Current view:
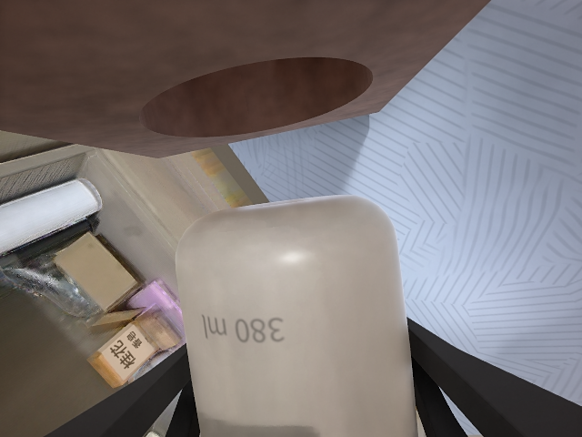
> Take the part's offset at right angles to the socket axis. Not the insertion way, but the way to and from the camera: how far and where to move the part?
8 mm farther from the camera
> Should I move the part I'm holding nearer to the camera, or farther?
I should move it farther.
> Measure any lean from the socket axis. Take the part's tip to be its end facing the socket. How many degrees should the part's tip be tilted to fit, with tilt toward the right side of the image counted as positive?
-4°
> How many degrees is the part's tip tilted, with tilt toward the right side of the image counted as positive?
4°
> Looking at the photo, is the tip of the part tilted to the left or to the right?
To the right.
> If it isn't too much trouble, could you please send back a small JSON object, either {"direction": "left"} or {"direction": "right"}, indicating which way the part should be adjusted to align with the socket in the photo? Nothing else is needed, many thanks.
{"direction": "left"}
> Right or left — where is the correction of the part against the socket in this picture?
Left
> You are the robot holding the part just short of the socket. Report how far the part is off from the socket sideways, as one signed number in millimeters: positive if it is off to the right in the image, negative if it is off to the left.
+1 mm
